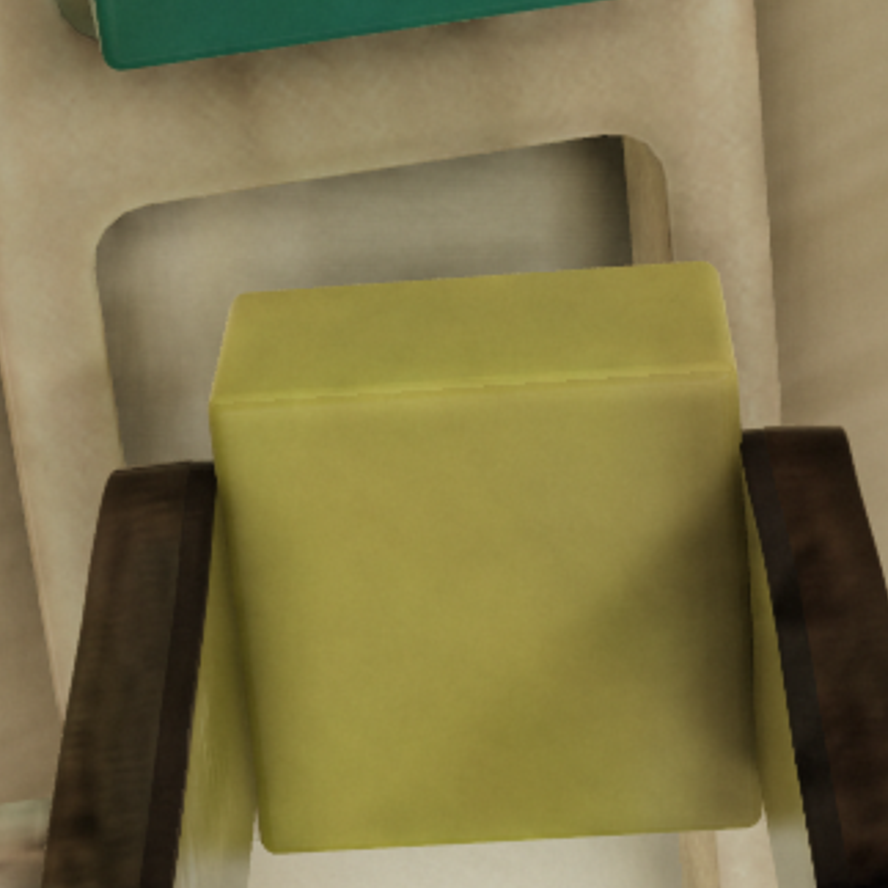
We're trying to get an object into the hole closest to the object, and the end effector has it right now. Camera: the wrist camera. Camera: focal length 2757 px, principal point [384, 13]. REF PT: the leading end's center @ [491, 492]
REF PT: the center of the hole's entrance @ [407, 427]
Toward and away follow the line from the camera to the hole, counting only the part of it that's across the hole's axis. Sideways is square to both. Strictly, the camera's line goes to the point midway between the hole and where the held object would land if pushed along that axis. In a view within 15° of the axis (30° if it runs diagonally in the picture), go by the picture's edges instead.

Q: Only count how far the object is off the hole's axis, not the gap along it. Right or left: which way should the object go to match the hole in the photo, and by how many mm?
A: Left, 3.5 mm

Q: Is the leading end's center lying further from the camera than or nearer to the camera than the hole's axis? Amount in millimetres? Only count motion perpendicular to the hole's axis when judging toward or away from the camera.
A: 1.5 mm further

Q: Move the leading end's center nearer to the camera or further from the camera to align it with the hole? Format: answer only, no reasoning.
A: Nearer

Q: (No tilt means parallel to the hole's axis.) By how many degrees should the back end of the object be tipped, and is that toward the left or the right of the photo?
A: 11°, toward the right.

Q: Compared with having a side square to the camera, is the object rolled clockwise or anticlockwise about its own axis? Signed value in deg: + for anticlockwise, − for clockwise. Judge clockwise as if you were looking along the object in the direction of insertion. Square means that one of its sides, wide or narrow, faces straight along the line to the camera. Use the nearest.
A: 5
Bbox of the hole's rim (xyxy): [85, 123, 701, 720]
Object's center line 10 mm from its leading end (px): [491, 567]
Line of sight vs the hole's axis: 28°
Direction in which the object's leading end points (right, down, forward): [0.04, -0.31, 0.95]
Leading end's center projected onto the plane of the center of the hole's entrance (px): [461, 425]
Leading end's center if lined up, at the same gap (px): [434, 494]
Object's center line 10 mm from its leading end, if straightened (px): [524, 565]
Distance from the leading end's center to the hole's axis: 3.9 mm
